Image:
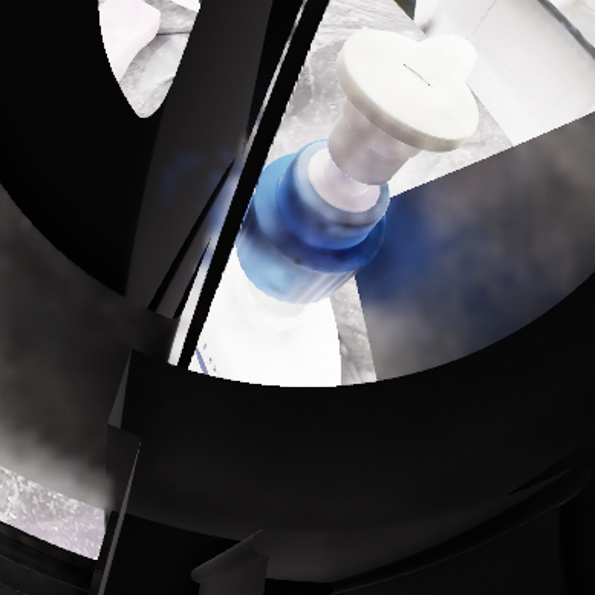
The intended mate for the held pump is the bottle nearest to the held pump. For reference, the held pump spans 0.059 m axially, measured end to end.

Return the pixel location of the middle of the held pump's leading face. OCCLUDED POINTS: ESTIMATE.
(294, 248)
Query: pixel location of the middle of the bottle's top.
(283, 282)
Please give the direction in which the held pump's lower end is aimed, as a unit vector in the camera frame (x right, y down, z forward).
[-0.28, 0.52, 0.81]
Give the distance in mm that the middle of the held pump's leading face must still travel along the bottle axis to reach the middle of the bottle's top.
29.7 mm
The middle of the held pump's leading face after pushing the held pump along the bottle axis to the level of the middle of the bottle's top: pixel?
(264, 288)
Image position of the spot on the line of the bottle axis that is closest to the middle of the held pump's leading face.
(316, 242)
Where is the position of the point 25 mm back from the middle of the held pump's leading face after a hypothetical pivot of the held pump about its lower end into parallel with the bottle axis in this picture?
(332, 196)
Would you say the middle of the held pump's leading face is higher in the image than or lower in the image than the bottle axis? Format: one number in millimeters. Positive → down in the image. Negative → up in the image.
+2.7
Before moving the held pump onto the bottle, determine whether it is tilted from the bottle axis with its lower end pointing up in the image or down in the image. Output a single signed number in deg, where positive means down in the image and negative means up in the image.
0
